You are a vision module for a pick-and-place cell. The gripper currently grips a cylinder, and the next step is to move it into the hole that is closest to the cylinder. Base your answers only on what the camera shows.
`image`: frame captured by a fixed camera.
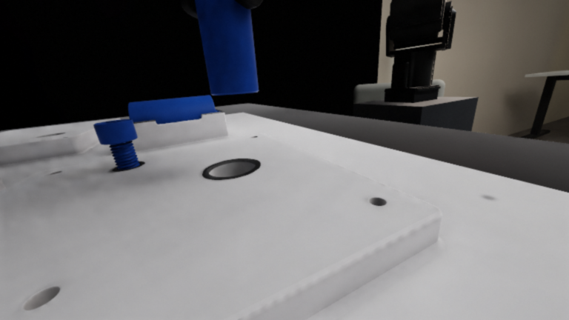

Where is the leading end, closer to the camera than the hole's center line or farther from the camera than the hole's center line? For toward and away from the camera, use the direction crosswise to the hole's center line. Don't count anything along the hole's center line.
farther
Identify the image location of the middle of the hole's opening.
(232, 167)
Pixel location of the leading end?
(235, 93)
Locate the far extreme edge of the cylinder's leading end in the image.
(234, 93)
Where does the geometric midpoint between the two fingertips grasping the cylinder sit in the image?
(225, 11)
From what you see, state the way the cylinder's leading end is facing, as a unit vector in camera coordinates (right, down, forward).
[0.07, 0.94, 0.33]
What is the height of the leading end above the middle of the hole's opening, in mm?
25.9 mm
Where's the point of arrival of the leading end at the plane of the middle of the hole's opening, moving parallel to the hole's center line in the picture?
(246, 163)
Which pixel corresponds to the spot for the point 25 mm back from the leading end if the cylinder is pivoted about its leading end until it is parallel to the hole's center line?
(222, 8)
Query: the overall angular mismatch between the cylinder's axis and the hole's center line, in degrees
1°
